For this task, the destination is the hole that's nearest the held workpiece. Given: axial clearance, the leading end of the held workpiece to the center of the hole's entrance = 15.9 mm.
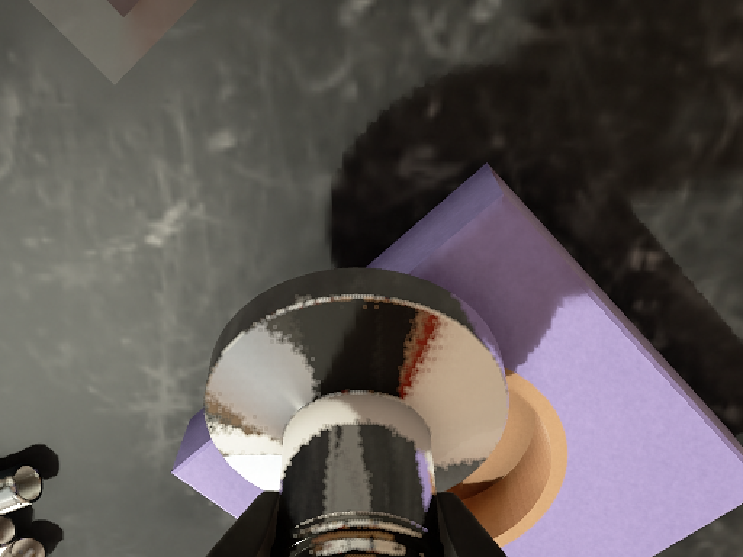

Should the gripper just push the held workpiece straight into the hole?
Not yet. Tilt the held workpiece's tail end 9° closer to the camera, pivoting on its leading end. Shift the held workpiece 14.4 mm right and 36.0 mm farther from the camera. Then slide it straight in.
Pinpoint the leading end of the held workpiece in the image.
(357, 387)
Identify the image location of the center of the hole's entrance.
(430, 468)
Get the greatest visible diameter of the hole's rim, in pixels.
242 px
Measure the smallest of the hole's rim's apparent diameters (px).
186 px
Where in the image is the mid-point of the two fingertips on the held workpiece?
(358, 521)
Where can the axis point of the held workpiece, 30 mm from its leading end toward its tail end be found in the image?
(356, 520)
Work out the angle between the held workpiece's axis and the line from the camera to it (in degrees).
44°
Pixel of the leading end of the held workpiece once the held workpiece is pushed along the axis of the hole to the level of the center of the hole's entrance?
(357, 343)
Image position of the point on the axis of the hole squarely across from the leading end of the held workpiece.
(436, 519)
